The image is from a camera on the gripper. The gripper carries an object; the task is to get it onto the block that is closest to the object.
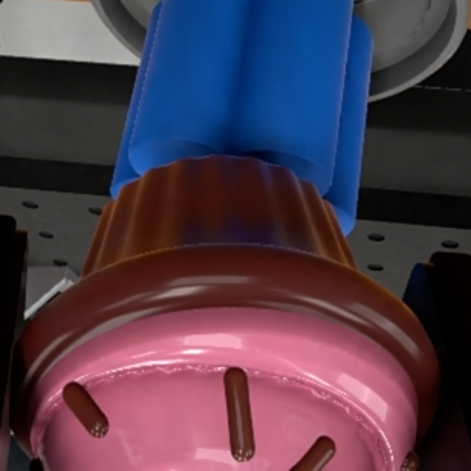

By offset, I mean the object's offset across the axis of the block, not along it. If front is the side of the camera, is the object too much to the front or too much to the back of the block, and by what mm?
Too much to the front, 11.8 mm.
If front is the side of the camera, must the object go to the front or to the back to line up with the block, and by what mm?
To the back, 11.8 mm.
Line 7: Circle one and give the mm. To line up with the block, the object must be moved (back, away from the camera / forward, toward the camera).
Back, away from the camera, 11.8 mm
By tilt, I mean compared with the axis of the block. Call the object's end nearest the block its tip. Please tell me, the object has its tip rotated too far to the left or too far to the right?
Too far to the left.
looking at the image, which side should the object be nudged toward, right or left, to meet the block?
right
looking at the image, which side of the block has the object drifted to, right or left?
left
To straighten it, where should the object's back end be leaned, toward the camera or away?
It should be leaned away from the camera.
